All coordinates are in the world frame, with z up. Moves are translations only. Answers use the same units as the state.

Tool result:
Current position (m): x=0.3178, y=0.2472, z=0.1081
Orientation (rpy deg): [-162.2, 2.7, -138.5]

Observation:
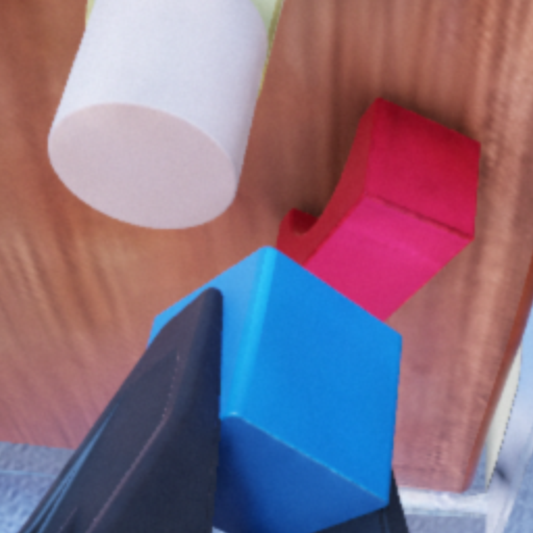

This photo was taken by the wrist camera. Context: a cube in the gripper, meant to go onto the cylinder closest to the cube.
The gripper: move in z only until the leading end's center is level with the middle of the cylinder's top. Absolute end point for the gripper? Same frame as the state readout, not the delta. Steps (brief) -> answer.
Now at x=0.3178, y=0.2472, z=0.1081
Move by x=0.0000, y=0.0000, z=-0.0124
x: 0.3178 + 0.0000 = 0.3178
y: 0.2472 + 0.0000 = 0.2472
z: 0.1081 - 0.0124 = 0.0957
Answer: x=0.3178, y=0.2472, z=0.0957
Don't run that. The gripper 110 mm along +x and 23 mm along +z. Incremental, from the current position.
x=0.1100, y=0.0000, z=0.0230
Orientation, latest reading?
[-162.2, 2.7, -138.5]
